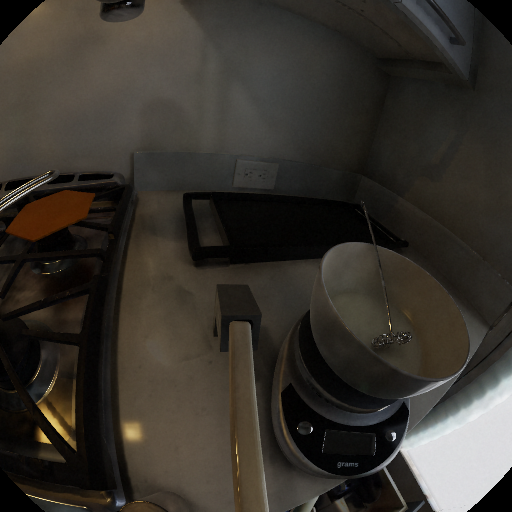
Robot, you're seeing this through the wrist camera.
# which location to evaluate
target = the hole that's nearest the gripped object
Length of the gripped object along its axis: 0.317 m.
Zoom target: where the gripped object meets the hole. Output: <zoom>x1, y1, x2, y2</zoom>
<zoom>180, 280, 290, 390</zoom>
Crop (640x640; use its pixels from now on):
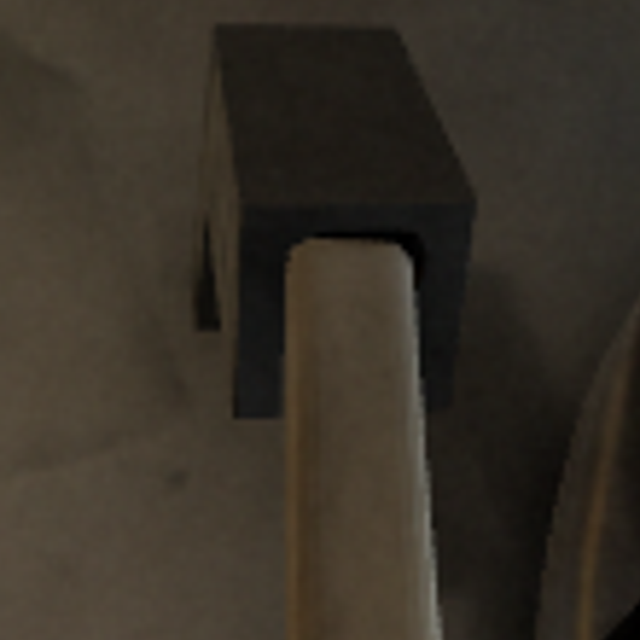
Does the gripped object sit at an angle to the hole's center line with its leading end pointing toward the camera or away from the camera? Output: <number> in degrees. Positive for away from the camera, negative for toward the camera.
-16.3
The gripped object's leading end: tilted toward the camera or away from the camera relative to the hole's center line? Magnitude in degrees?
Toward, 16.3°
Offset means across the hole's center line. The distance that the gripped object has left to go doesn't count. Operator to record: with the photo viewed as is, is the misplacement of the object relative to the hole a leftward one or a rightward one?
Leftward
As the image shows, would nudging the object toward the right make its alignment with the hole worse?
No
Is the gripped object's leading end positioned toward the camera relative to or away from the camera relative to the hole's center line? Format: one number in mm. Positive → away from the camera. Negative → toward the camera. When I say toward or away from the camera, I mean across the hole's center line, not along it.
-6
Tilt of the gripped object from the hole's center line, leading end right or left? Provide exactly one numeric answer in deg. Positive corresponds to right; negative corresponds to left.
11.3
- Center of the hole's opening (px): (364, 263)
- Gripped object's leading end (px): (348, 249)
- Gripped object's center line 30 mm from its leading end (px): (356, 464)
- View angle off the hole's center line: 34.9°
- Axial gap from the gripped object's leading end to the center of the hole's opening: 5 mm
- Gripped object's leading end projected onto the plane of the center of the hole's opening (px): (342, 229)
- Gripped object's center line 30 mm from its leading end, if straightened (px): (394, 405)
